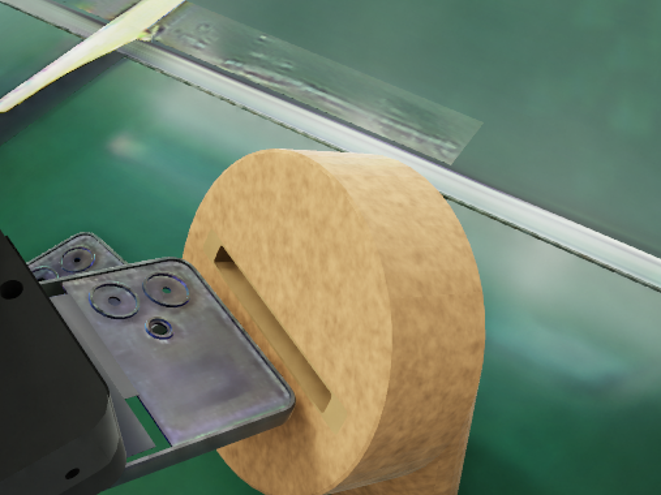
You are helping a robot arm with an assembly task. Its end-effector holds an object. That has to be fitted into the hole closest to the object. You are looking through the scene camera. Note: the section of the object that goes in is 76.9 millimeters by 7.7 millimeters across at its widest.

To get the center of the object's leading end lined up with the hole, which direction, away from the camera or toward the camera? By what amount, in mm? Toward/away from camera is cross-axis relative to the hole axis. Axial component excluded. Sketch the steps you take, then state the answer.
Leading end at (239, 330), hole at (268, 323)
Gap along the axis ≈ 6.0 mm
Pushed straight in, it lands at (253, 329)
Its miss has a component of 15.2 px away from the camera
Scale that way ≈ 1.72 px/mm
Offset = 15.2 / 1.72 = 8.8 mm
Answer: Toward, 8.8 mm

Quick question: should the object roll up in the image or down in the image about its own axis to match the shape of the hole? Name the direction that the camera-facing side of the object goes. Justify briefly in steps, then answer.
Across its leading end, its midline runs from (187, 265) to (297, 403)
Matched to the hole, that would run from (186, 269) to (298, 399)
So it's rolled about 3° down in the image
Answer: Up

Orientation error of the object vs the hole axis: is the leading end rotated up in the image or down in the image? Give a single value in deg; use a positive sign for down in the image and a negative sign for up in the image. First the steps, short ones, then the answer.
Leading end at (239, 330)
30 mm back along its center line: (166, 352)
If it were straight, that would be at (163, 338)
The difference has a component of 14.3 px down in the image
At about 3.1 px/mm, that's 14.3 / 3.1 = 4.6 mm
Its tail end leans asin(4.6 / 30) = 9° that way, so its leading end points up in the image
Answer: -9

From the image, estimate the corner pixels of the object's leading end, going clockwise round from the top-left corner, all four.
(190, 258), (300, 395), (293, 410), (185, 273)

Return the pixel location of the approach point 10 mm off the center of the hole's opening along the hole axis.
(244, 325)

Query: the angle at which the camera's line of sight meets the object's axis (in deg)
55 deg

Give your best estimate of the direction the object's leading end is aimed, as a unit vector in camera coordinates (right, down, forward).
[0.74, -0.17, 0.65]

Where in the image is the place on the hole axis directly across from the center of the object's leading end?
(254, 325)
